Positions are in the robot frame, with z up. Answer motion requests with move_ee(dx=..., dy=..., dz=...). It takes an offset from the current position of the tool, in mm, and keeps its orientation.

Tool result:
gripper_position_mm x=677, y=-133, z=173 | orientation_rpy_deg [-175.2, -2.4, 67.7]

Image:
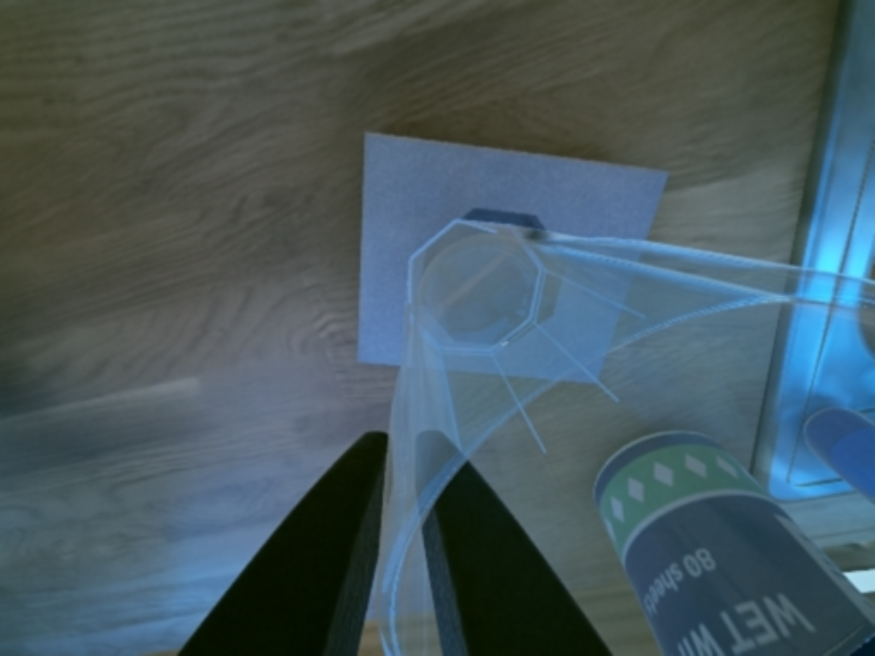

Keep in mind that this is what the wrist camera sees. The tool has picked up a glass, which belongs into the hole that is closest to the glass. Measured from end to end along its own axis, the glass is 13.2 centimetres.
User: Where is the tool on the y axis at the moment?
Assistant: -133 mm
